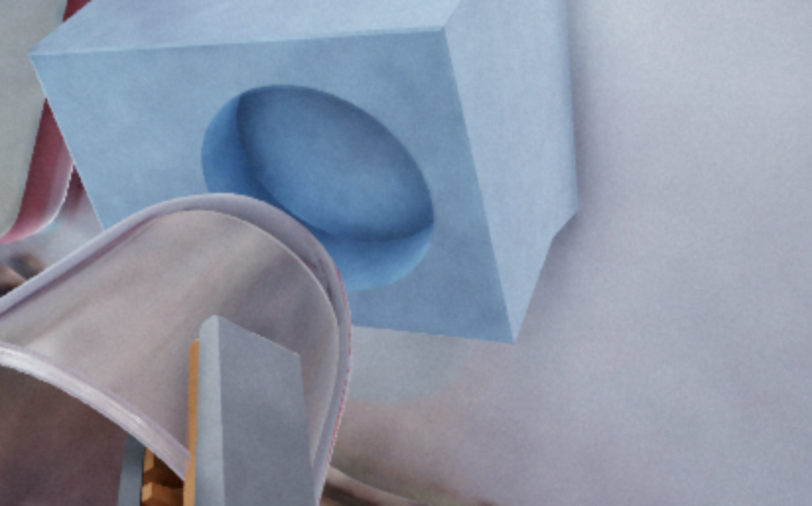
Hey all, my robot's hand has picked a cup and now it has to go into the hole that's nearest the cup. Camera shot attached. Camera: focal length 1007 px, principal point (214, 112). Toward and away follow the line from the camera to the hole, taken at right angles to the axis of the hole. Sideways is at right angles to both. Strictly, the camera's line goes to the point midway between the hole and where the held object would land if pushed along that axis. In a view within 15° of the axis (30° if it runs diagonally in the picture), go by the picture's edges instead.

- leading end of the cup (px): (254, 274)
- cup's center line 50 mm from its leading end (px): (113, 468)
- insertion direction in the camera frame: [0.46, -0.52, 0.72]
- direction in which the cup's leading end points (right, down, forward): [0.48, -0.51, 0.72]
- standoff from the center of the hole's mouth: 33.2 mm
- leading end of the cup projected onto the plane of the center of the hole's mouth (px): (320, 178)
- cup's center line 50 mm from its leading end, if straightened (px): (119, 472)
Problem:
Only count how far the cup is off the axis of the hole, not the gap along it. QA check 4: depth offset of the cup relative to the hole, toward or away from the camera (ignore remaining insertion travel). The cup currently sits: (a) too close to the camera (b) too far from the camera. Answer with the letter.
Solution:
a
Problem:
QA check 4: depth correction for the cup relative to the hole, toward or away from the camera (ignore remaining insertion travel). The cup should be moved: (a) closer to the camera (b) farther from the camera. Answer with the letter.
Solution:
b
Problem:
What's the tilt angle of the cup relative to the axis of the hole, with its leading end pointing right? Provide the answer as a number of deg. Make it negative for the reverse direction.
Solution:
+1
